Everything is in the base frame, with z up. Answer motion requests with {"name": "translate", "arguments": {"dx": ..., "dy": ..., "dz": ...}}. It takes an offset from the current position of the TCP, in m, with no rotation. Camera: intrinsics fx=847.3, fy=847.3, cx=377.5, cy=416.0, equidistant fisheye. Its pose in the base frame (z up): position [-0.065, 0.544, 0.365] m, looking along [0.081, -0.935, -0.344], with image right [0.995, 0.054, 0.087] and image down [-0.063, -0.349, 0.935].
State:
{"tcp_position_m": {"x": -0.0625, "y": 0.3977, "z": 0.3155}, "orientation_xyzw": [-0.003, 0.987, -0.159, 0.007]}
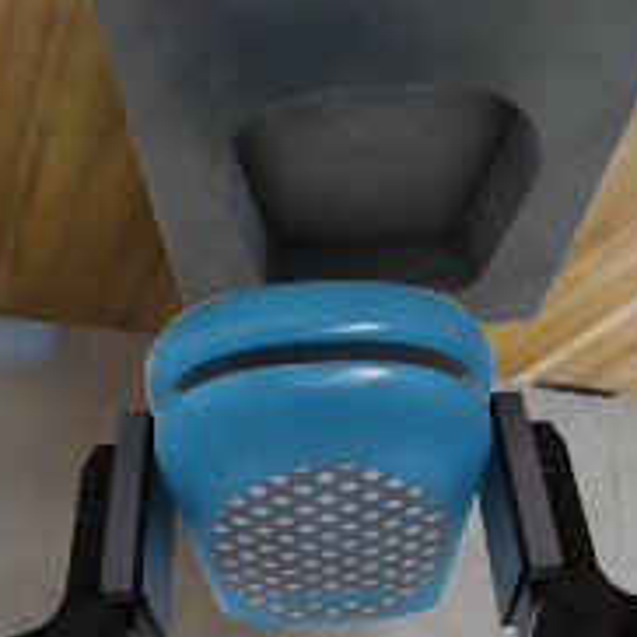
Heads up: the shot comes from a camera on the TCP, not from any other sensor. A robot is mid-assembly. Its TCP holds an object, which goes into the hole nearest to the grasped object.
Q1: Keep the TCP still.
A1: {"name": "translate", "arguments": {"dx": 0.0000, "dy": 0.0000, "dz": 0.0000}}
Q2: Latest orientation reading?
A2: [-0.003, 0.987, -0.159, 0.007]
